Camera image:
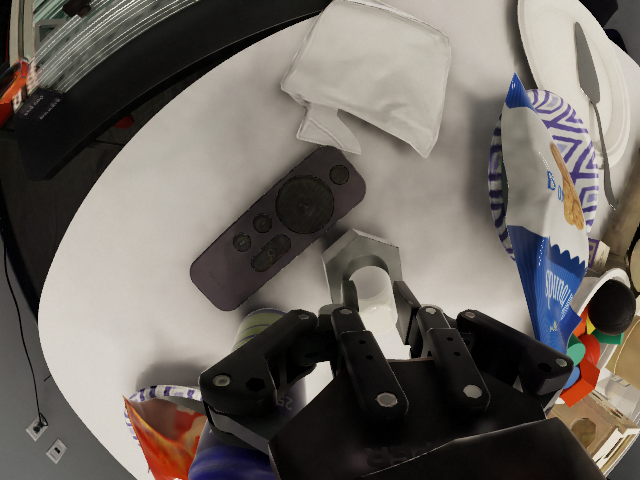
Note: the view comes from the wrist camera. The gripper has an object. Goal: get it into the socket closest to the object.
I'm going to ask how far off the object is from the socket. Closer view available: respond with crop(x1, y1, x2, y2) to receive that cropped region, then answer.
crop(300, 200, 430, 330)
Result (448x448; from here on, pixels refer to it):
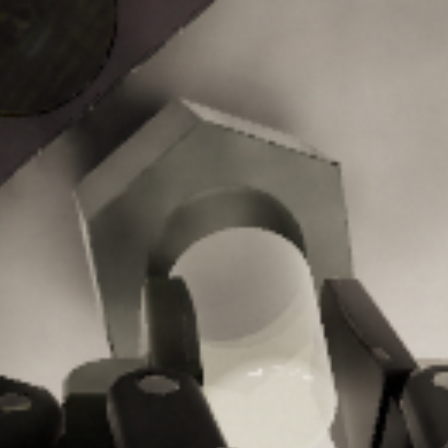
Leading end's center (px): (238, 290)
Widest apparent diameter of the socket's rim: 164 px
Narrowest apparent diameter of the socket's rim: 150 px
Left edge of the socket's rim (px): (146, 268)
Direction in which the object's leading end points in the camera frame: [0.02, -0.42, 0.91]
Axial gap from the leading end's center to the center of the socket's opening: 6.2 mm
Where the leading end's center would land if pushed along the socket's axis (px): (231, 279)
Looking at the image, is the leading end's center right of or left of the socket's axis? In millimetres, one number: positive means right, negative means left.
0.8
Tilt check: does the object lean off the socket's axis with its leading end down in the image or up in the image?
Up
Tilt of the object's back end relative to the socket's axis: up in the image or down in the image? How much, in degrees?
Down, 13.8 degrees
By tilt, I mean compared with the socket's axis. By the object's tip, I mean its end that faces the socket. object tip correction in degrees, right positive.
-5.4
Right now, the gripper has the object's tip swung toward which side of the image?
Right
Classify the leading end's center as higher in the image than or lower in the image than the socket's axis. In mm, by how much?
Lower, 2.9 mm
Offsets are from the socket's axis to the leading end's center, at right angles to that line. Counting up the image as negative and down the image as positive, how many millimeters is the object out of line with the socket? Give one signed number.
+2.9 mm
